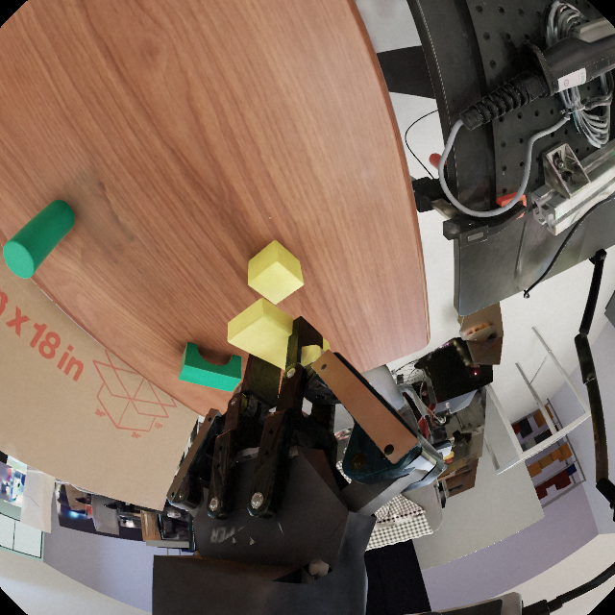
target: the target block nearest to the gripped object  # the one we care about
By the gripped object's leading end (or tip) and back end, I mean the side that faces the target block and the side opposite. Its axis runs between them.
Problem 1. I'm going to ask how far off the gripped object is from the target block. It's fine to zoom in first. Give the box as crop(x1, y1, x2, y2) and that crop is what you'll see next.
crop(210, 200, 380, 370)
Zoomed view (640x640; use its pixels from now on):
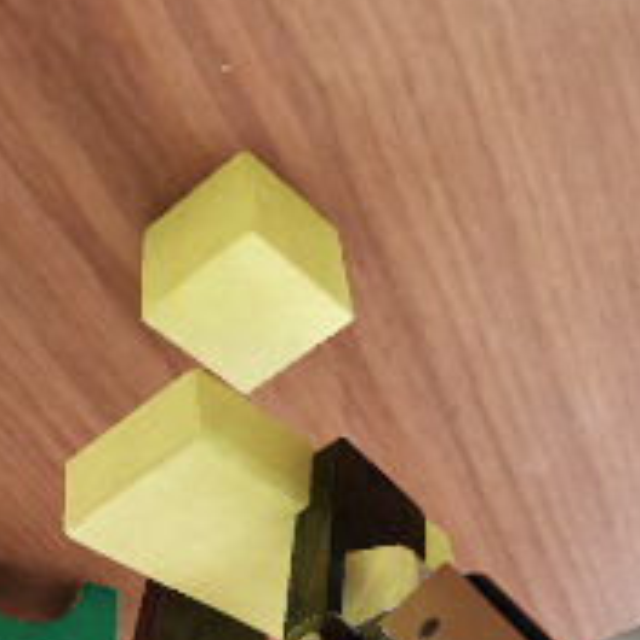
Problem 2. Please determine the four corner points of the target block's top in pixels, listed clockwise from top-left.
(137, 319), (253, 228), (357, 320), (245, 400)
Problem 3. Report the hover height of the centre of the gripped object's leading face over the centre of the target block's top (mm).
42.5 mm
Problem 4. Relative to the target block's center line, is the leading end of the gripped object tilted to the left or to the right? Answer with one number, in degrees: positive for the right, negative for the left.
0
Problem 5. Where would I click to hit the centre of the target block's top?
(248, 320)
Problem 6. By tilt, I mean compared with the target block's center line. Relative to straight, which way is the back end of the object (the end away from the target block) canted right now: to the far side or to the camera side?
Far side
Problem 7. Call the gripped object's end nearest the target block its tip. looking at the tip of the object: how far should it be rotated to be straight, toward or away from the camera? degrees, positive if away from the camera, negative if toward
+4°
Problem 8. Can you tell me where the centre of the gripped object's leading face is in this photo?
(267, 498)
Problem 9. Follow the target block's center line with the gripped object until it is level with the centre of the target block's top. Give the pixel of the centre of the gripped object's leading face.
(250, 330)
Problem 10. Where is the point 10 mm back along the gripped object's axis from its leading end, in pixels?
(272, 549)
